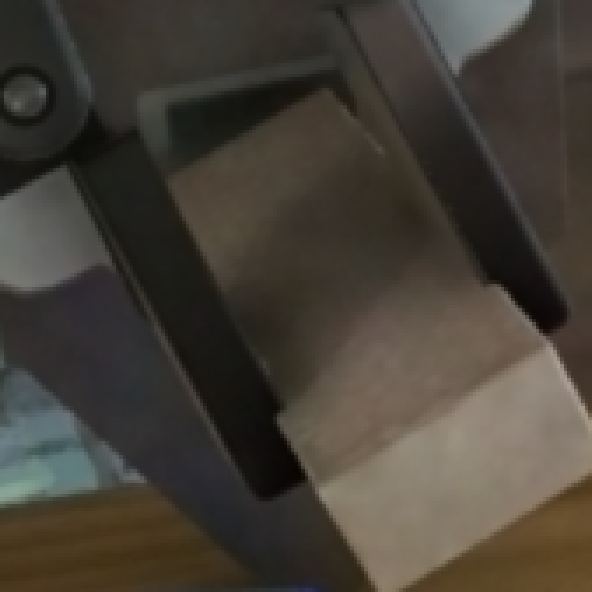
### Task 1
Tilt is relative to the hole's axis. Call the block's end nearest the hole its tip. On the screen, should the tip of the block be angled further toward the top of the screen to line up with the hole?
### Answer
Yes
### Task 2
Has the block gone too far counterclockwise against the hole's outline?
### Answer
Yes
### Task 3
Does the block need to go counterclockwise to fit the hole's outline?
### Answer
No
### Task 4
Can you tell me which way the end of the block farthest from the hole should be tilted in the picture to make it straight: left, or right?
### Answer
Right
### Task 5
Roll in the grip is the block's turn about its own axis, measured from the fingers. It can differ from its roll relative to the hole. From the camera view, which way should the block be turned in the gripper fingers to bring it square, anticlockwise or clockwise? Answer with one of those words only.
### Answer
clockwise
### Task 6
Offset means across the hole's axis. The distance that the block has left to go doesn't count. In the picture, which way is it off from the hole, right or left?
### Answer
left
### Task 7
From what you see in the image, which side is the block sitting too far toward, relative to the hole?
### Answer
The left
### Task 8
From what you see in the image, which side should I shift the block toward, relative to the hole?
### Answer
The right
